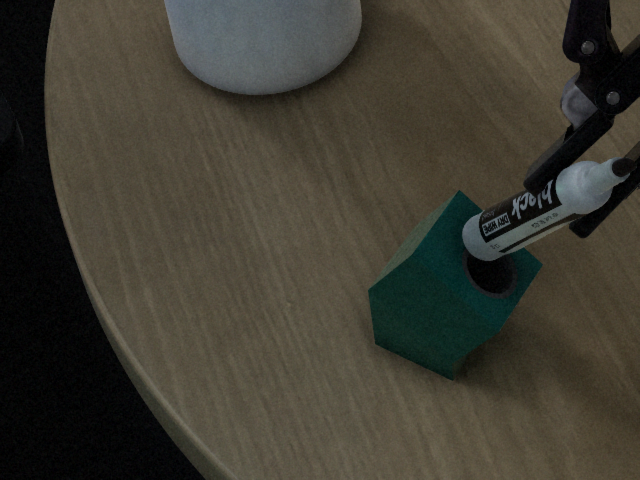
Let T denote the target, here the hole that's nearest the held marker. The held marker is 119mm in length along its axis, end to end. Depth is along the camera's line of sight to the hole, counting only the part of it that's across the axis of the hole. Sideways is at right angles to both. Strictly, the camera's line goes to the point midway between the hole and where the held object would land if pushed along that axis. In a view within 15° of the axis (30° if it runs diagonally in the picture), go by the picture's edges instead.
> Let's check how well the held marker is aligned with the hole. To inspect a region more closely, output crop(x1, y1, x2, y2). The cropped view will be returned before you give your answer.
crop(400, 120, 640, 360)
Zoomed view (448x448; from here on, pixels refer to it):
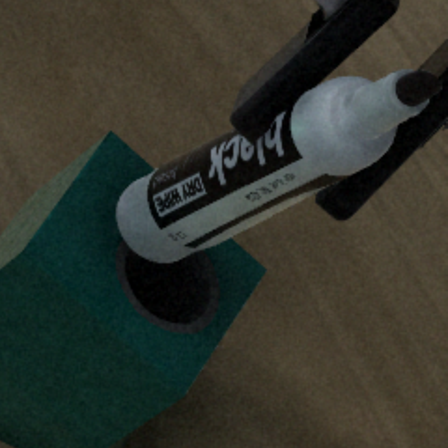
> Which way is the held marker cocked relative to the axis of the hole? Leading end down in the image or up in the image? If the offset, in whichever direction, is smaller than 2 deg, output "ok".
up
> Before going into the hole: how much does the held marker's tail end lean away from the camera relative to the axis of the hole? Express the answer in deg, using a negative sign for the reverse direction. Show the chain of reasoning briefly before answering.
If it were straight, the held marker would be seen about 40° from end-on
It's seen about 26° from end-on
Its tail end leans 40 - 26 = 14° toward the camera, so its leading end points away from the camera
Answer: -14
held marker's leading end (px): (156, 220)
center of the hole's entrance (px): (167, 279)
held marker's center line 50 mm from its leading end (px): (259, 167)
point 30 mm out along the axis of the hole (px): (245, 222)
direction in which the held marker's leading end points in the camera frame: [-0.31, 0.20, 0.93]
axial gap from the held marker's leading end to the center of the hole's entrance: 4.8 mm
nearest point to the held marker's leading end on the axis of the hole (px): (179, 270)
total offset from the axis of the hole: 11.4 mm
